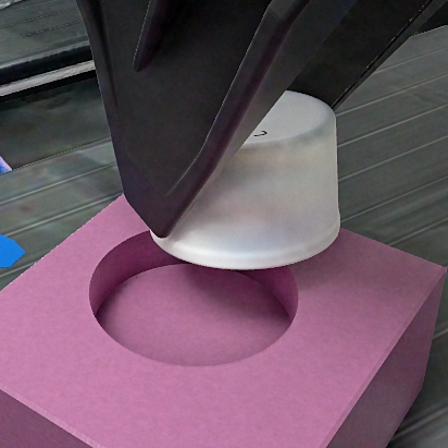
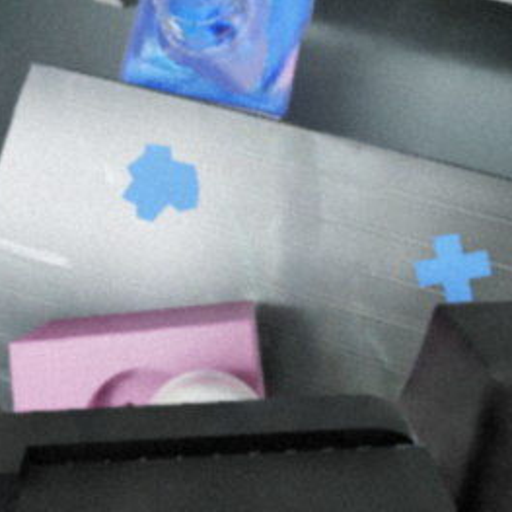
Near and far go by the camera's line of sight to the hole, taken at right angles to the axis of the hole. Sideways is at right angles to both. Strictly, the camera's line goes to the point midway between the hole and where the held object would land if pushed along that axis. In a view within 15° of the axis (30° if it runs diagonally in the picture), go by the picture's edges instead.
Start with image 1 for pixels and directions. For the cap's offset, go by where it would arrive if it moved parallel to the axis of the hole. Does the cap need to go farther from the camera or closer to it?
Closer to the camera, by 15.8 mm.

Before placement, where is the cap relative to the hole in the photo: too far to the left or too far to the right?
It's too far to the right.

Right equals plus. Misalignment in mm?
10.2 mm

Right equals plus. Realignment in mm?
-10.2 mm

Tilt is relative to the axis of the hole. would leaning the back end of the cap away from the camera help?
no

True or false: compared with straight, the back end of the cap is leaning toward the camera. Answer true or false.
false

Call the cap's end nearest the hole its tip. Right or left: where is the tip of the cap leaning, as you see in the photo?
right

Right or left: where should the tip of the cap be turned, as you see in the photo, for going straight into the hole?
left
